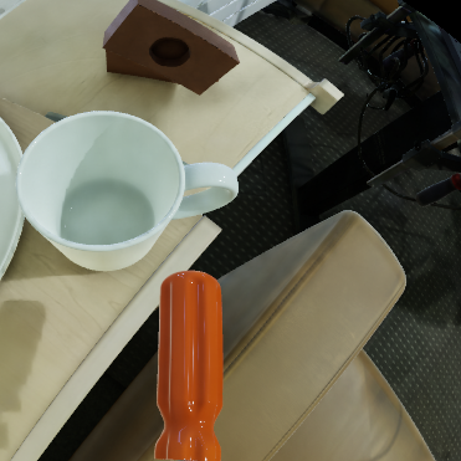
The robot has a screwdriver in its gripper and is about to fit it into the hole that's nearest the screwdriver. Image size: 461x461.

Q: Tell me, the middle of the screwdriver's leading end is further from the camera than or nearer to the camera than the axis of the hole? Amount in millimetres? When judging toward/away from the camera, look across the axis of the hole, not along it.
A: Nearer, 9.2 mm
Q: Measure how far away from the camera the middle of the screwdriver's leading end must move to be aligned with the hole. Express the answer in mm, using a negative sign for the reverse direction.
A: 9.2
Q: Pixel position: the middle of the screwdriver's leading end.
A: (190, 280)
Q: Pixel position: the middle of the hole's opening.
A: (169, 52)
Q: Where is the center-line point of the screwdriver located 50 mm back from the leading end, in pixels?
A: (190, 381)
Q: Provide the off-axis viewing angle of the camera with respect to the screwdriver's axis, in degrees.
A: 63°
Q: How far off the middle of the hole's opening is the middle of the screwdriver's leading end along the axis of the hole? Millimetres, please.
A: Unclear at this size: roughly 224 to 262 mm. A closer look would settle it.
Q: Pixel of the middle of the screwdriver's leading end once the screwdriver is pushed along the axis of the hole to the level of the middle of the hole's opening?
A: (171, 43)
